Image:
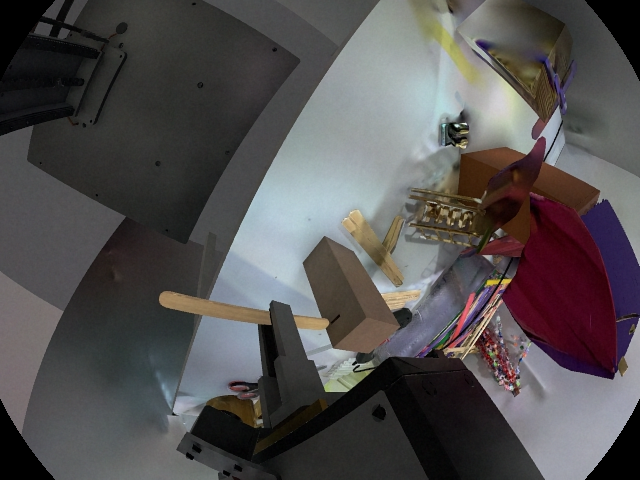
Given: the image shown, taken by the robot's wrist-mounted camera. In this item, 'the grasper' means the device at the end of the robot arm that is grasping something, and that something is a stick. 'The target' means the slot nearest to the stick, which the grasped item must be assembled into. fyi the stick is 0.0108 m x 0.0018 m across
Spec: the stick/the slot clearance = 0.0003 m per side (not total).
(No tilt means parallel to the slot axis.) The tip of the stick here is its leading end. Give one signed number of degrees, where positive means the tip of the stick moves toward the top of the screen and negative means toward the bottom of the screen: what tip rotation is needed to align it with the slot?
-7

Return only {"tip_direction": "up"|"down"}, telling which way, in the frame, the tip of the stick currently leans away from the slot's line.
{"tip_direction": "up"}

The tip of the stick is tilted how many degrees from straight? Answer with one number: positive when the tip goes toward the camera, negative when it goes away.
-3°

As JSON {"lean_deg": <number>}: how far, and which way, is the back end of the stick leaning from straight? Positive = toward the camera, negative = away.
{"lean_deg": 3}

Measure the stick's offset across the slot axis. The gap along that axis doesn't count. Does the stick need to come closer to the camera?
Yes.

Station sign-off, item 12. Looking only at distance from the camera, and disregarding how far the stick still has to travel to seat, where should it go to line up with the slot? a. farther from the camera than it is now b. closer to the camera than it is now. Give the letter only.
b

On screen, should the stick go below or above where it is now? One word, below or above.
above

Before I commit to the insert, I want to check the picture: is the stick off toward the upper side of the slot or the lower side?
It's off toward the lower side in the picture.

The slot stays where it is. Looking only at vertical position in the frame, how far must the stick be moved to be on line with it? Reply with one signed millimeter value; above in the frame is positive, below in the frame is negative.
+5.6 mm

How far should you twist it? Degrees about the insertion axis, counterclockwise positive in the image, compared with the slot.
-11
